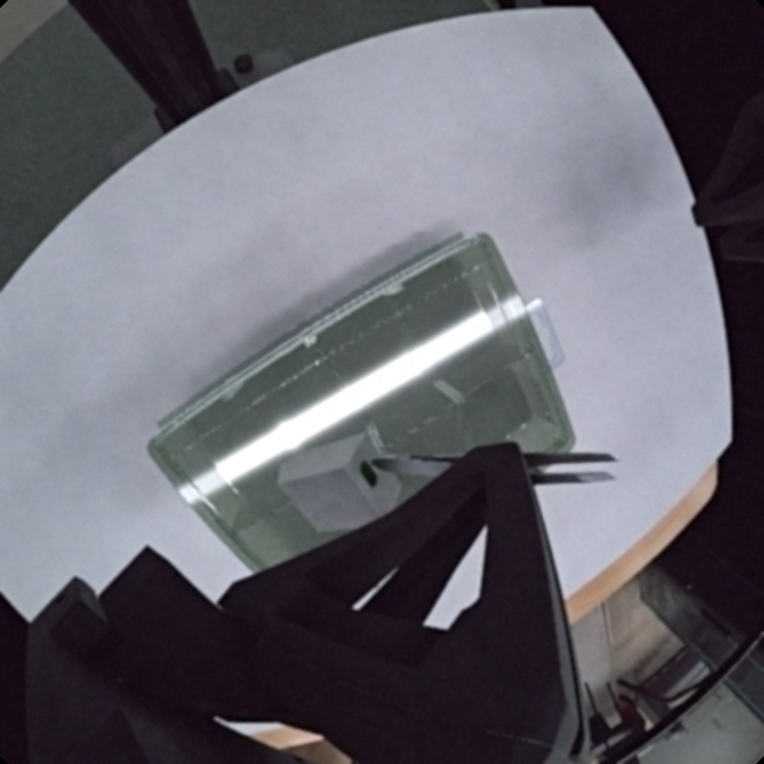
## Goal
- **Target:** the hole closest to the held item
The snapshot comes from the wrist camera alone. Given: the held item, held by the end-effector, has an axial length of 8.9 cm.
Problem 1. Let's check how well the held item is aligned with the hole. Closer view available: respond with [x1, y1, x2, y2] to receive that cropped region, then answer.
[300, 380, 450, 530]
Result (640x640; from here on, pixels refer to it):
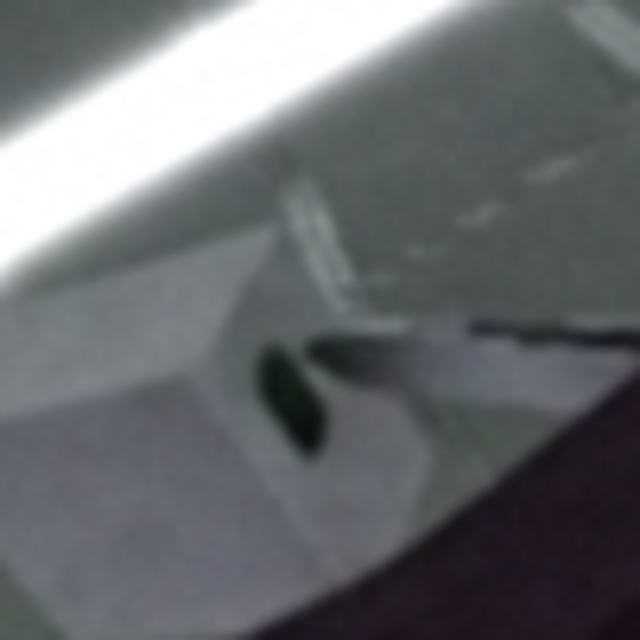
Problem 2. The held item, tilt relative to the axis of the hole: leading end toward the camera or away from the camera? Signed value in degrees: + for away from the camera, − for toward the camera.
17
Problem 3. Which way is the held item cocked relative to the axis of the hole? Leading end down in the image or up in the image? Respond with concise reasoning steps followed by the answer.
Leading end at (309, 353)
30 mm back along its center line: (562, 365)
If it were straight, that would be at (605, 271)
The difference has a component of 78.4 px down in the image
At about 12.74 px/mm, that's 78.4 / 12.74 = 6.2 mm
Its tail end leans asin(6.2 / 30) = 12° that way, so its leading end points up in the image
So: Up
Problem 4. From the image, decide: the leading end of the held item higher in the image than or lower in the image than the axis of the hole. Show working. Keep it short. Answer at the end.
Leading end at (309, 353), hole at (293, 401)
Gap along the axis ≈ 3.1 mm
Pushed straight in, it lands at (281, 360)
Its miss has a component of 42.9 px up in the image
Scale that way ≈ 10.98 px/mm
Offset = 42.9 / 10.98 = 3.9 mm
So: Higher
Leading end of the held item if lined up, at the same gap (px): (320, 395)
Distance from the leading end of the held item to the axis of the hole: 3.9 mm
